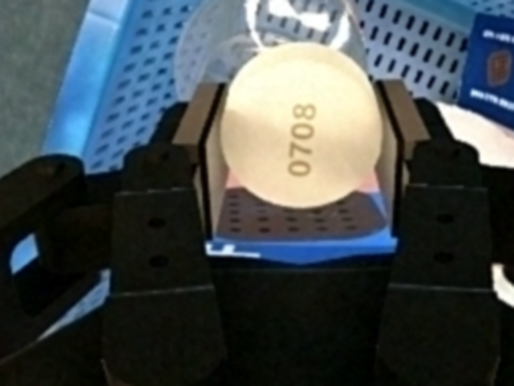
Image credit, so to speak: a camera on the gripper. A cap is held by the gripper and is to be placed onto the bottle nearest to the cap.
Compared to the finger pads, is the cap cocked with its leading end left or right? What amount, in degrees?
Left, 0.3°

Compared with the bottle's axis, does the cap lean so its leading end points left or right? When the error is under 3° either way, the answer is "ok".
Left

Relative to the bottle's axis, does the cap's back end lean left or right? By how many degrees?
Right, 6.6°

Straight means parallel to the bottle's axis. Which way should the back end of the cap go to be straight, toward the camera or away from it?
Toward the camera, by 5.7°.

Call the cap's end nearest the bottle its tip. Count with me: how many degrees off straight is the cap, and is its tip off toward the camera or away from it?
5.7 degrees, toward the camera.

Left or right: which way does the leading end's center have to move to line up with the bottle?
Left
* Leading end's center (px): (301, 110)
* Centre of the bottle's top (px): (255, 103)
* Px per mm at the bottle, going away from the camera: 3.8
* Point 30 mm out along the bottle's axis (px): (235, 141)
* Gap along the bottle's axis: 5.2 mm
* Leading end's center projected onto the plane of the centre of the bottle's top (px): (302, 105)
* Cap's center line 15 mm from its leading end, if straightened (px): (296, 129)
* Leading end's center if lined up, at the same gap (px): (252, 109)
